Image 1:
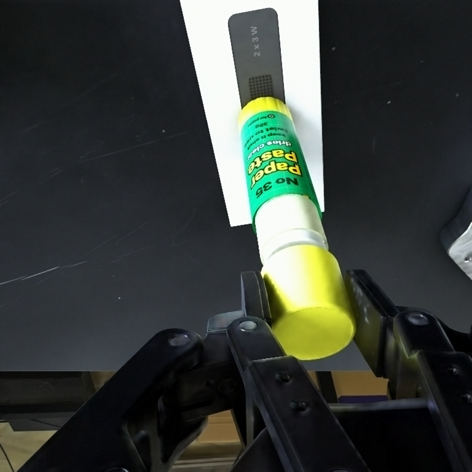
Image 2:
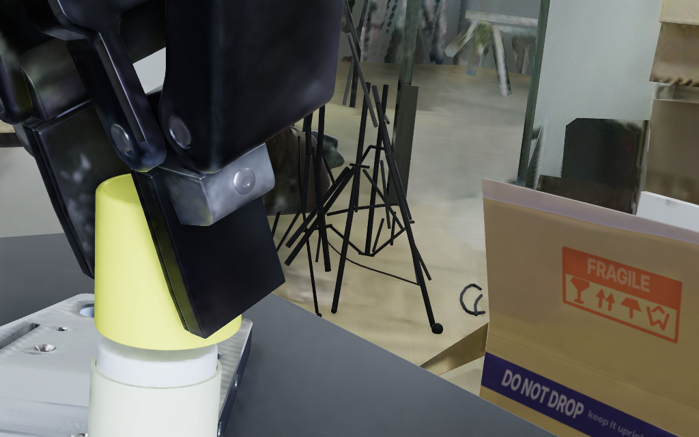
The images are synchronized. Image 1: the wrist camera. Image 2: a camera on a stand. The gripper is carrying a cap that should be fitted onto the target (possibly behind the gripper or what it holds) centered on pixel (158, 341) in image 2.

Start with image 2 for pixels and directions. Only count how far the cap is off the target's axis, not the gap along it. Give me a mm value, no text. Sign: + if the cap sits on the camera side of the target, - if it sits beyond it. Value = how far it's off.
-2

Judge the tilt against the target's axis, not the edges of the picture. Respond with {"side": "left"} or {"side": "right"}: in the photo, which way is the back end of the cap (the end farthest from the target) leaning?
{"side": "left"}

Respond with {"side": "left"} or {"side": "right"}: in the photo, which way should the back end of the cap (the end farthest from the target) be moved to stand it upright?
{"side": "right"}

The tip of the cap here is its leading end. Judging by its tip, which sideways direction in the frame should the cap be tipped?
Left

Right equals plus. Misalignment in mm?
2 mm

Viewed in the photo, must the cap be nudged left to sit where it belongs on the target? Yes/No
Yes

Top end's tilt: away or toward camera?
toward

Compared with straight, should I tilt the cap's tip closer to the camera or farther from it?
Closer to the camera.

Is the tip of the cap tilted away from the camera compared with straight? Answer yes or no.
yes
